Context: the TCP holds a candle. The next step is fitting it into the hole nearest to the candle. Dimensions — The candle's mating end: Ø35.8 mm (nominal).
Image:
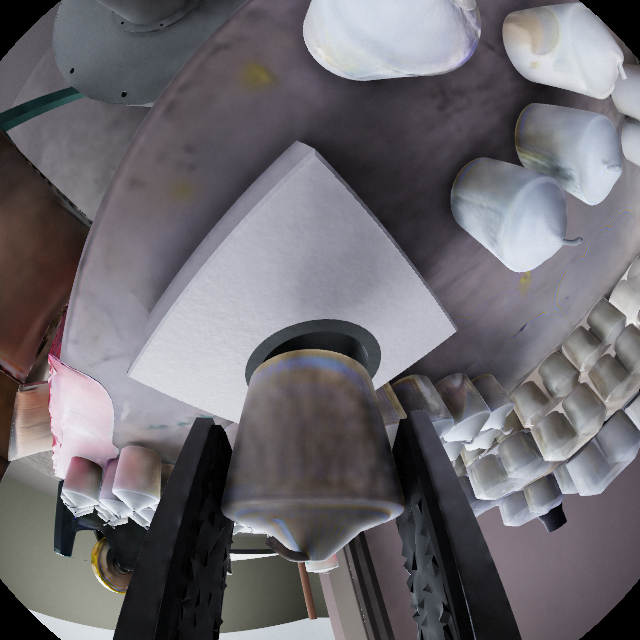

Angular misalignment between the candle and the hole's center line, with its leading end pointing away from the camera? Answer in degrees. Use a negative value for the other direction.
+2.7
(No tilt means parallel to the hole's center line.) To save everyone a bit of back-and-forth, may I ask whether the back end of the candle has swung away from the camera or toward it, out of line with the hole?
Toward
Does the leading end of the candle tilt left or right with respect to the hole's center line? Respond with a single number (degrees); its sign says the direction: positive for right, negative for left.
+9.4
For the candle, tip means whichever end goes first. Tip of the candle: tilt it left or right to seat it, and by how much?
Left by 9.4°
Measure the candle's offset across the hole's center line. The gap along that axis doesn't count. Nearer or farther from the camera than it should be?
nearer
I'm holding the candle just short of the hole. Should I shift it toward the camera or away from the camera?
I should shift it away from the camera.
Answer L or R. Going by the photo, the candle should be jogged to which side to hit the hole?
R
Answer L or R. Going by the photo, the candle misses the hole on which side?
L
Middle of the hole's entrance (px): (315, 373)
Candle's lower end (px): (311, 387)
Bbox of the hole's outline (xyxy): [259, 331, 368, 404]
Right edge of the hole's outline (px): (368, 360)
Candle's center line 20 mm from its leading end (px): (311, 452)
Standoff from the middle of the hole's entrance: 16.5 mm
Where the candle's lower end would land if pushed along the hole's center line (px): (302, 346)
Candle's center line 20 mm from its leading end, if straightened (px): (325, 451)
